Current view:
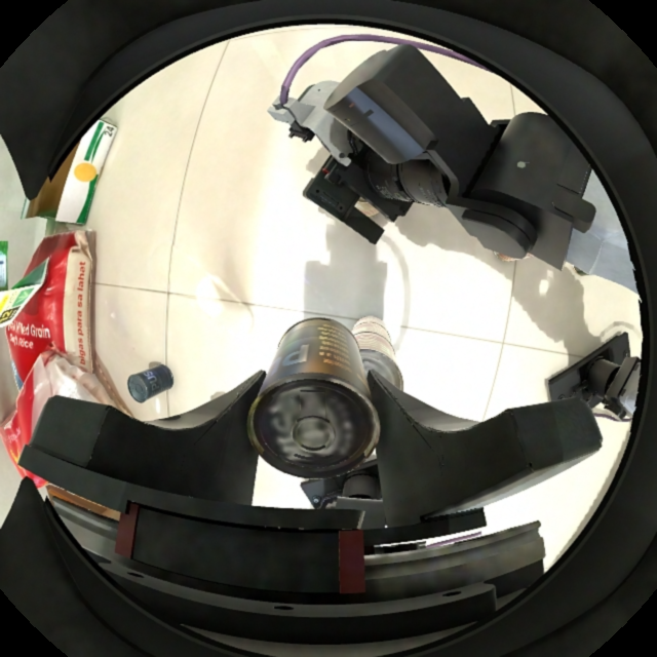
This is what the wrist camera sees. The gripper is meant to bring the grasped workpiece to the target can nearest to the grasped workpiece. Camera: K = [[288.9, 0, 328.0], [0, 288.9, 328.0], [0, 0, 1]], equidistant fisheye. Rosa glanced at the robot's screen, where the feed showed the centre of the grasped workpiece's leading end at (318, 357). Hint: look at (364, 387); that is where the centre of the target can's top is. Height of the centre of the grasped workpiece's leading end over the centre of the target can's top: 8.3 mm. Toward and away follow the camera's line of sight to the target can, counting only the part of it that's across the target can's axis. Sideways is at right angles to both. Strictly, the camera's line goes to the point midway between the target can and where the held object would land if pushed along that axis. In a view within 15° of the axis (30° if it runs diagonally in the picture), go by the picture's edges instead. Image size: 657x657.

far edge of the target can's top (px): (349, 420)
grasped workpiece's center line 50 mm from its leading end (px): (316, 398)
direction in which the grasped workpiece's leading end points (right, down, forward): [-0.01, -0.31, 0.95]
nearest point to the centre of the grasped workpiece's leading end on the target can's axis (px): (363, 391)
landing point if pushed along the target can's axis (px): (321, 354)
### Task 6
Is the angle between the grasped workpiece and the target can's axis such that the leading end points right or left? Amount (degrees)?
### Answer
left, 12 deg
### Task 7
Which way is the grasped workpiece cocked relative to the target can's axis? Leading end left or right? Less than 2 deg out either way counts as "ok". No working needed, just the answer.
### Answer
left
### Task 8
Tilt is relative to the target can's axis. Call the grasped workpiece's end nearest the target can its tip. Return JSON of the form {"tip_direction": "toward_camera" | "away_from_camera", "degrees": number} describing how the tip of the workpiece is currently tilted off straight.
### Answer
{"tip_direction": "toward_camera", "degrees": 6}
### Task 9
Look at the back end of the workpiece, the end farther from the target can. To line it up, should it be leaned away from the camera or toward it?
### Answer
Toward it
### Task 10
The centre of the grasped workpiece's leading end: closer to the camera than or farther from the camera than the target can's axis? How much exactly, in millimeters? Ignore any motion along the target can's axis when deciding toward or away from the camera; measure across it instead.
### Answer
closer, 10.5 mm
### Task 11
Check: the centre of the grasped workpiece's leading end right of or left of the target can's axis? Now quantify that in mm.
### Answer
left, 35.3 mm
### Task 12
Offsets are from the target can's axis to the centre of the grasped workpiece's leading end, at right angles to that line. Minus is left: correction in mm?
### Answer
35.3 mm
